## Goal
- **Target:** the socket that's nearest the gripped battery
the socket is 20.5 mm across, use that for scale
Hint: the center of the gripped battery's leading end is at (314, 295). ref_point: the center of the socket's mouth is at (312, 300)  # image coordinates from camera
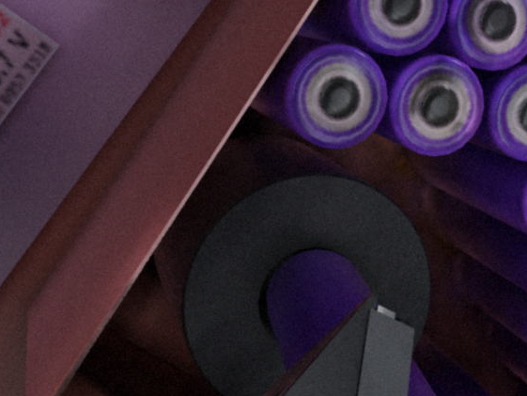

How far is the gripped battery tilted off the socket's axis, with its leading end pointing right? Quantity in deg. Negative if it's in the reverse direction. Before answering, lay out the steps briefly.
Leading end at (314, 295)
10 mm back along its center line: (323, 315)
If it were straight, that would be at (329, 312)
The difference has a component of 5.6 px left
At about 5.6 px/mm, that's 5.6 / 5.6 = 1.0 mm
Its tail end leans asin(1.0 / 10) = 6° that way, so its leading end points right
Final answer: +6
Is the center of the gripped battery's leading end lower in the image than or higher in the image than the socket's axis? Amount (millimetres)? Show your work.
Leading end at (314, 295), socket at (312, 300)
Gap along the axis ≈ 6.3 mm
Pushed straight in, it lands at (306, 285)
Its miss has a component of 15.5 px up in the image
Scale that way ≈ 5.1 px/mm
Offset = 15.5 / 5.1 = 3.0 mm
Final answer: Higher, 3.0 mm
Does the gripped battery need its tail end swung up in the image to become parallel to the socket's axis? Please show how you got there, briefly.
Leading end at (314, 295)
10 mm back along its center line: (323, 315)
If it were straight, that would be at (329, 312)
The difference has a component of 2.4 px down in the image
At about 5.55 px/mm, that's 2.4 / 5.55 = 0.4 mm
Its tail end leans asin(0.4 / 10) = 2° that way, so its leading end points up in the image
Final answer: Yes
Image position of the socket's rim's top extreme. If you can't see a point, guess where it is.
(311, 247)
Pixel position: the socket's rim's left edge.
(258, 305)
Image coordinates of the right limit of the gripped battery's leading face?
(363, 292)
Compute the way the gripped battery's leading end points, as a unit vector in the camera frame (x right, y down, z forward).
[-0.22, -0.20, 0.96]
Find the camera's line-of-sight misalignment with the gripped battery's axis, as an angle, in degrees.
22°
